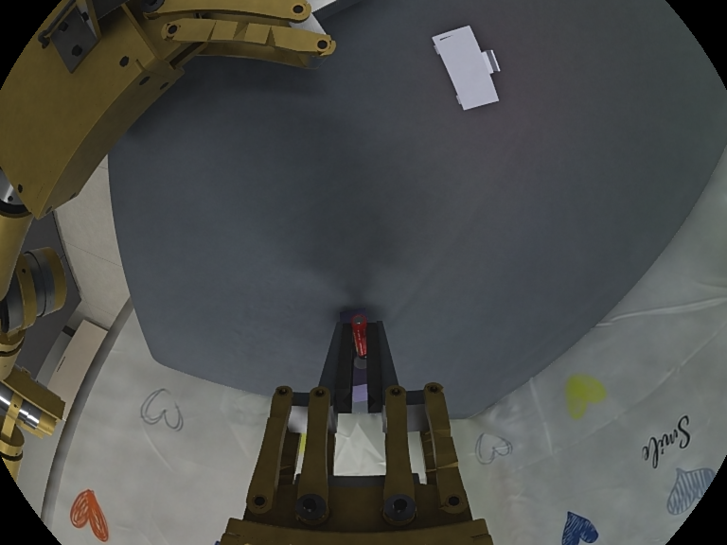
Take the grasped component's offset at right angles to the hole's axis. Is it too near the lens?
No
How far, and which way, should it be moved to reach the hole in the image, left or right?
2.4 mm left
